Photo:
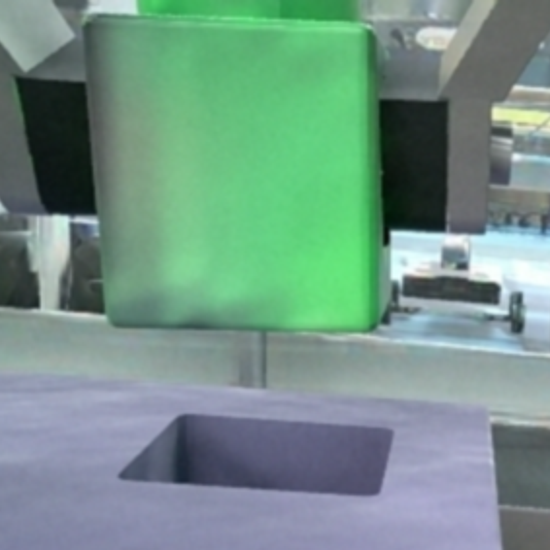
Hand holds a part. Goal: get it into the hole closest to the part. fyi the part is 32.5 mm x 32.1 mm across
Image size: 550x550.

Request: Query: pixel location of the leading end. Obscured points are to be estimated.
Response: (264, 313)

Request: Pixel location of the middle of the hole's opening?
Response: (270, 451)

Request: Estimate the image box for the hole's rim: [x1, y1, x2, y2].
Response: [111, 413, 395, 497]

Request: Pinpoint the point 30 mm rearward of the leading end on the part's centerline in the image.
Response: (254, 73)

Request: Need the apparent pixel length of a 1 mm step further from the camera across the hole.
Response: 2.1

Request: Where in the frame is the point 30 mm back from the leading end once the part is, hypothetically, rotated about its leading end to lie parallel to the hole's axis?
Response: (267, 73)

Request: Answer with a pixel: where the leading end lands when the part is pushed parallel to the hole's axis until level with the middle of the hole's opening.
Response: (262, 458)

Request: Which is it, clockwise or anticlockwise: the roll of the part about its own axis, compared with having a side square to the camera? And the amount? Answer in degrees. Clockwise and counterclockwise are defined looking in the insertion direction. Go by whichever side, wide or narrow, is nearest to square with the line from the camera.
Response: clockwise, 10°

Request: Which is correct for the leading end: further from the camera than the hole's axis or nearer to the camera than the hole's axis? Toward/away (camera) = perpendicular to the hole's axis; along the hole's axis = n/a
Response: nearer

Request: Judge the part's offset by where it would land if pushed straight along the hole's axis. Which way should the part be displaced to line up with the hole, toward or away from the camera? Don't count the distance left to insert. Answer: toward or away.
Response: away

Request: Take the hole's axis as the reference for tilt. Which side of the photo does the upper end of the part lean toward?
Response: The left.

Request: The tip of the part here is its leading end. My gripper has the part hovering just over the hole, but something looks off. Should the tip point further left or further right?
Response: Further left.

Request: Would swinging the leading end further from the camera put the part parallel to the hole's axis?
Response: yes

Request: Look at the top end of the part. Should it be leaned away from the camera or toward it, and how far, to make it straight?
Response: Toward the camera, 2 degrees

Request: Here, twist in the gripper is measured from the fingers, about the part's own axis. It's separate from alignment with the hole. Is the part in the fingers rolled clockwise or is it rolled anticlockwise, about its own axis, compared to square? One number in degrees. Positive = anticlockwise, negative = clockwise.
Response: 1

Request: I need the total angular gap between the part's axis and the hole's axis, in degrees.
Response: 3°
